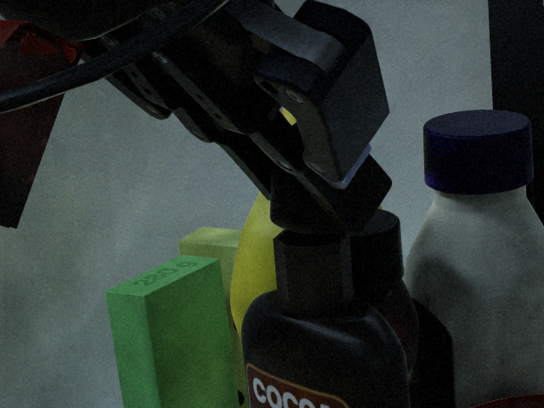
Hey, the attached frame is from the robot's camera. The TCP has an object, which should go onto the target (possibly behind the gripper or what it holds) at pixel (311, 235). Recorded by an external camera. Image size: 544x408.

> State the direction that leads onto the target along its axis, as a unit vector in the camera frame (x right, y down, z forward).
[0.08, 0.95, 0.30]
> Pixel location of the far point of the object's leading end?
[315, 204]
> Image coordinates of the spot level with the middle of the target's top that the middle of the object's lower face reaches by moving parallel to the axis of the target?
[317, 238]
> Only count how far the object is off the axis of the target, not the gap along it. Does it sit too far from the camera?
No.
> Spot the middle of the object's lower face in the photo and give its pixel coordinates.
[316, 219]
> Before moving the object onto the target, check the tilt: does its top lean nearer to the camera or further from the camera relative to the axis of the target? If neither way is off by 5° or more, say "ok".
ok
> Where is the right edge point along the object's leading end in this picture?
[362, 220]
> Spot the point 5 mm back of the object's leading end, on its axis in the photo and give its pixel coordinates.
[316, 205]
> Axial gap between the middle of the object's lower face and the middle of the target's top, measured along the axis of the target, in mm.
6.7 mm
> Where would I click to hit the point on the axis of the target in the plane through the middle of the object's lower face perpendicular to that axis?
[310, 216]
